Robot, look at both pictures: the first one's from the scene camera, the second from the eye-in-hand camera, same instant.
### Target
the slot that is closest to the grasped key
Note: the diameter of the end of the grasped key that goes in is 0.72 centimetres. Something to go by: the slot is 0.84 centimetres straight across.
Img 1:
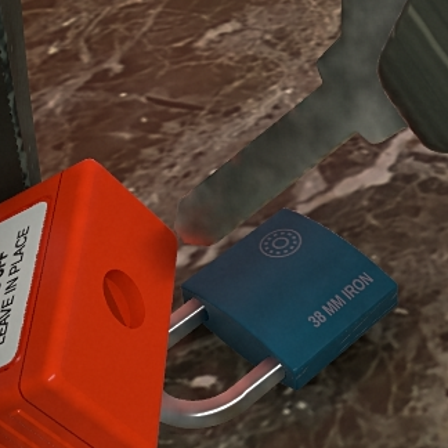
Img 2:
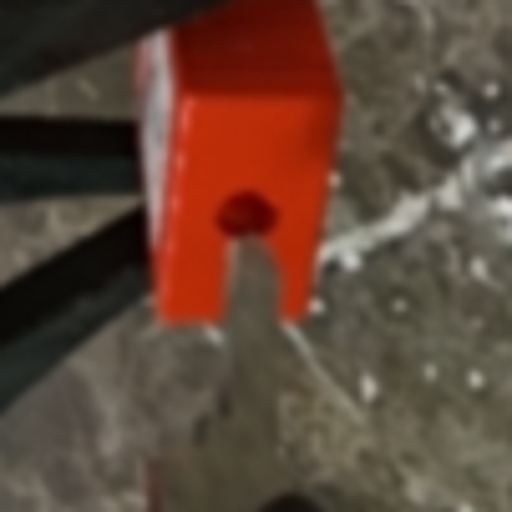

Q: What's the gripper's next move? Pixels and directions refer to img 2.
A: Tilt the grasped key's rear end 9° right and 7° farther from the camera, pivoting on its leading end. Move the grasped key 5.6 mm farther from the camera. Then push it straight in.
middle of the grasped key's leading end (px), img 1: x=182, y=234
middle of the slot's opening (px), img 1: x=124, y=298
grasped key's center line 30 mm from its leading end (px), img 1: x=349, y=100
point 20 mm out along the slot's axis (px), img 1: x=250, y=239
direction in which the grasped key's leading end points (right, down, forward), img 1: [-0.75, 0.56, 0.35]
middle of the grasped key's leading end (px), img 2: x=255, y=243
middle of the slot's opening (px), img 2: x=248, y=215
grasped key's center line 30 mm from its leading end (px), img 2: x=245, y=454
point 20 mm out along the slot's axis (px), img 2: x=273, y=348
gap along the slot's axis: 9.8 mm
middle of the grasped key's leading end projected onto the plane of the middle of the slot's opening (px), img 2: x=244, y=182
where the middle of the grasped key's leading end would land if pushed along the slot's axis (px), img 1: x=123, y=263
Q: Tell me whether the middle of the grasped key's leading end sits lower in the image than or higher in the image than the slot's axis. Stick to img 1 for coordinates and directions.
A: higher
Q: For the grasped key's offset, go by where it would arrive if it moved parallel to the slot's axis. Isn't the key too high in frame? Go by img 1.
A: Yes
